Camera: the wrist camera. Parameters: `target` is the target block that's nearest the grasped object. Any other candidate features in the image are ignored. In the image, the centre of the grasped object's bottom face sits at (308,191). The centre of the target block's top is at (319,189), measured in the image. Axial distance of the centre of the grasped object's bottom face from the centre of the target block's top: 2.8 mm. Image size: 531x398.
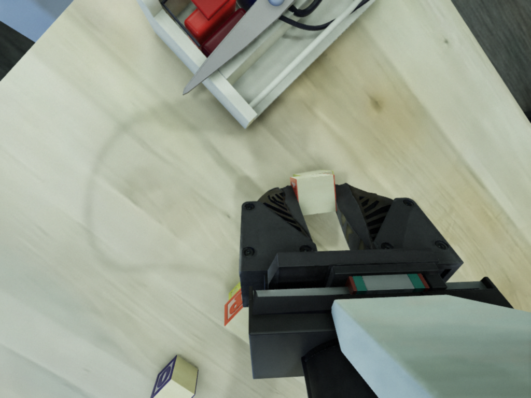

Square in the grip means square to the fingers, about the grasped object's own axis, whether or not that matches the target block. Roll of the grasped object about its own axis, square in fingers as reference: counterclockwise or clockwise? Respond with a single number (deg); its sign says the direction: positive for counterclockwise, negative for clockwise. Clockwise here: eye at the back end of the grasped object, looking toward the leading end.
6
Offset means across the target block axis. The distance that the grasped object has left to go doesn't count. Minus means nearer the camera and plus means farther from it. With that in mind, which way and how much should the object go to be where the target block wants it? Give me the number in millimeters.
+10 mm
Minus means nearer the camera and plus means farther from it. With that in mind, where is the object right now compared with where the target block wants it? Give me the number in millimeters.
-10 mm
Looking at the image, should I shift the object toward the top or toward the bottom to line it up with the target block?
Shift it toward the top of the image.
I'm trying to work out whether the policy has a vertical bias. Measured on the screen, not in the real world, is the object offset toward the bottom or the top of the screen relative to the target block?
Bottom
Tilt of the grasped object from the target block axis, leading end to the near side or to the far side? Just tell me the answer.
far side
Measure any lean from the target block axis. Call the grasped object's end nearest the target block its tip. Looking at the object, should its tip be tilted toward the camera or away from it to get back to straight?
toward
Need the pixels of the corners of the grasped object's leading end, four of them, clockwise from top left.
(289,177), (323,173), (326,205), (293,209)
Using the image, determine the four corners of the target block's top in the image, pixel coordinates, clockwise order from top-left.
(301,175), (333,170), (336,201), (305,207)
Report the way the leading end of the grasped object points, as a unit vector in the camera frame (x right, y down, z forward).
[-0.05, -0.14, 0.99]
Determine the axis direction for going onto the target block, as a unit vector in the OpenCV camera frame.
[-0.16, -0.16, 0.98]
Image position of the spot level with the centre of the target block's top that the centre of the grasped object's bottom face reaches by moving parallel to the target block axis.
(307,190)
